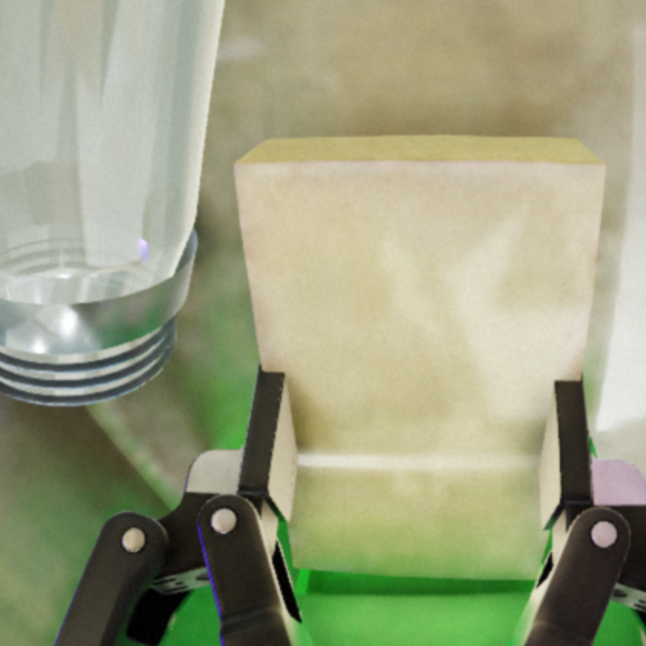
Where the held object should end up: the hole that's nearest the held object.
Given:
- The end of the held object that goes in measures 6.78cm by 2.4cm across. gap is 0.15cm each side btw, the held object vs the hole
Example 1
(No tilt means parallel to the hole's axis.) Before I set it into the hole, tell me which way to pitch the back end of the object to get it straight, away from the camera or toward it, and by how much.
Toward the camera by 3°
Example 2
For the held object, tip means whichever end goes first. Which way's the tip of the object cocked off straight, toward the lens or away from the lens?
Toward
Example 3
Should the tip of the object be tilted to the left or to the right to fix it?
The tip should be tilted to the right.
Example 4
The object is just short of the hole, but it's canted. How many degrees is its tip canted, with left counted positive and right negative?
+4°
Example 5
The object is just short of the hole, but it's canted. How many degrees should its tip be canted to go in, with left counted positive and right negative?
-4°
